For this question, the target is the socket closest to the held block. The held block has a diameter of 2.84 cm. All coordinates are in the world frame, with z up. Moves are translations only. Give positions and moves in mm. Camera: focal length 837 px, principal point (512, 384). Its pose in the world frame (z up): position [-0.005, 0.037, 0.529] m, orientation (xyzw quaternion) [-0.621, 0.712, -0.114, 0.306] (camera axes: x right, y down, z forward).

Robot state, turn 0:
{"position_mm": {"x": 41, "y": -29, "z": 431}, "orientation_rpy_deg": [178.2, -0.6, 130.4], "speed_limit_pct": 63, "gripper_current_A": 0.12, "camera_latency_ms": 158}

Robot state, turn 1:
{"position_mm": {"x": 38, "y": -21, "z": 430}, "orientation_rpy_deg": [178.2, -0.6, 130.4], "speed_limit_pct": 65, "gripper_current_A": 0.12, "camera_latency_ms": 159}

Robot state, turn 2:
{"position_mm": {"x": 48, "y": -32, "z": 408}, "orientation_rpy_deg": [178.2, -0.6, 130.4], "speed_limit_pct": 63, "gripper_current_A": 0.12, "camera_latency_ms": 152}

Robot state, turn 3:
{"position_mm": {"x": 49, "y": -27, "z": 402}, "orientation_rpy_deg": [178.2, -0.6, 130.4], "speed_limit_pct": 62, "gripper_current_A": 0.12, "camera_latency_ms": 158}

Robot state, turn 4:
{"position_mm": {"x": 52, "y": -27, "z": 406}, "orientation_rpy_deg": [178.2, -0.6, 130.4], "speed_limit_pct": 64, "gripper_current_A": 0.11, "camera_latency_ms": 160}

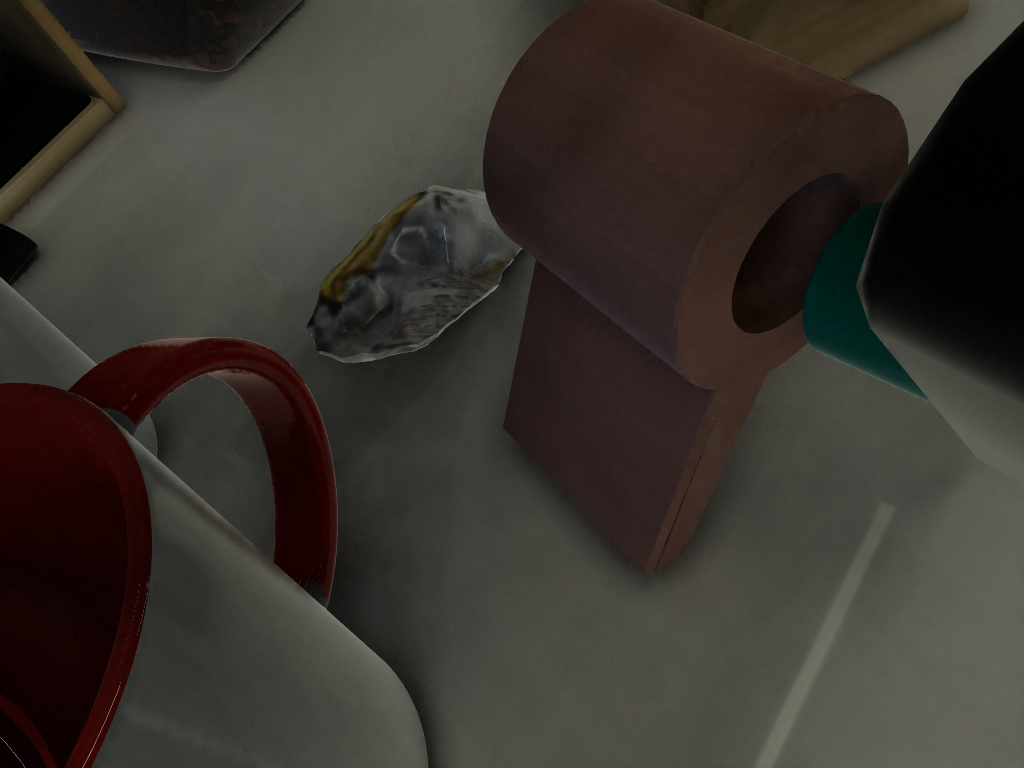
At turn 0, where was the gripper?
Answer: {"x": 41, "y": -29, "z": 431}
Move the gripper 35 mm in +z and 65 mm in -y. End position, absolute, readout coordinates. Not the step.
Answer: {"x": 52, "y": -92, "z": 441}
